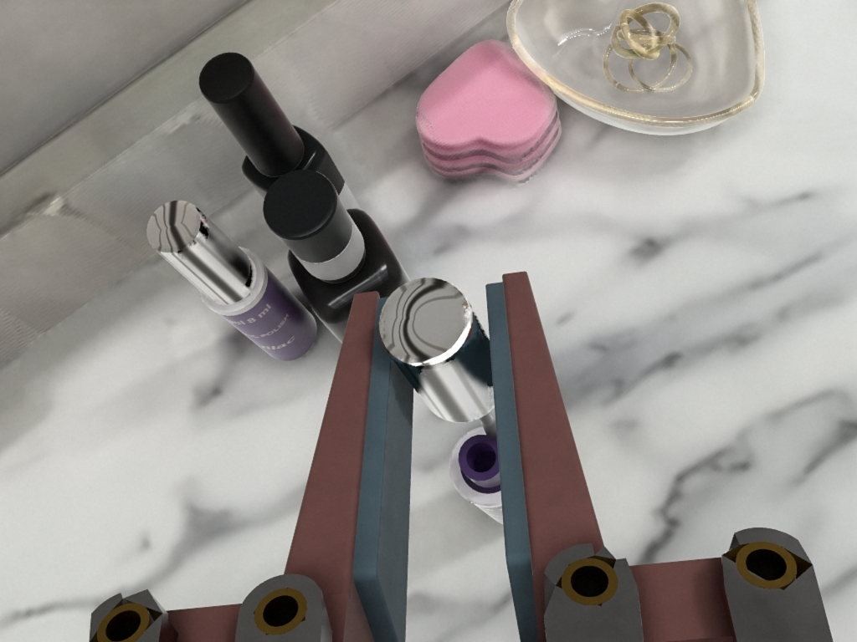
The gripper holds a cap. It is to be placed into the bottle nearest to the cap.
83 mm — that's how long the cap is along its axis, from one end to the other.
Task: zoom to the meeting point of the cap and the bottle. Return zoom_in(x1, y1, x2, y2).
zoom_in(430, 370, 540, 480)
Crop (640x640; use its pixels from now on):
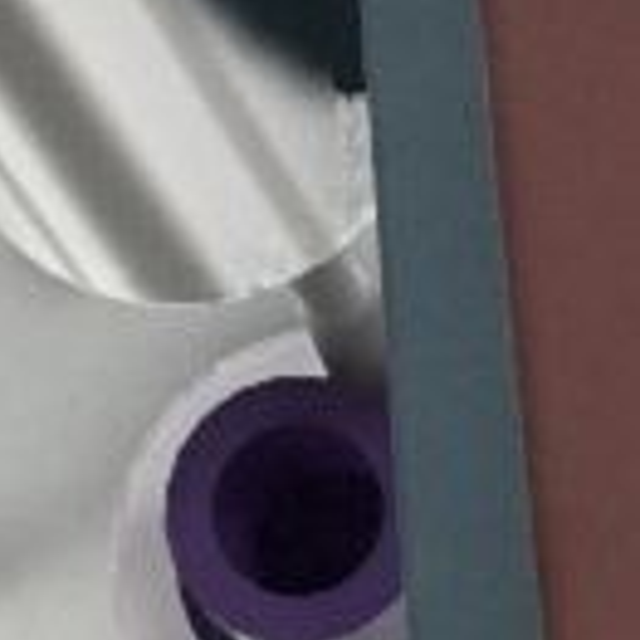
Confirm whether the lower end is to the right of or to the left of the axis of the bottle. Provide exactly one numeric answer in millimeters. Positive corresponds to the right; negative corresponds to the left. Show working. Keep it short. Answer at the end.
Lower end at (376, 361), bottle at (298, 509)
Gap along the axis ≈ 0.7 mm
Pushed straight in, it lands at (378, 365)
Its miss has a component of 83.4 px to the right
Scale that way ≈ 24.25 px/mm
Offset = 83.4 / 24.25 = 3.4 mm
So: +3.4
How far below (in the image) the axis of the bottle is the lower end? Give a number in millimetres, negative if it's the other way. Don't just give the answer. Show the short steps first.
Lower end at (376, 361), bottle at (298, 509)
Gap along the axis ≈ 0.7 mm
Pushed straight in, it lands at (378, 365)
Its miss has a component of 141.8 px toward the top of the picture
Scale that way ≈ 24.16 px/mm
Offset = 141.8 / 24.16 = 5.9 mm
So: -5.9
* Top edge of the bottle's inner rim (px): (296, 422)
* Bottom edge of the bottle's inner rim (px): (299, 598)
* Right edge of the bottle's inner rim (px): (385, 506)
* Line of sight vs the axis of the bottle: 13°
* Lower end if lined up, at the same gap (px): (295, 506)
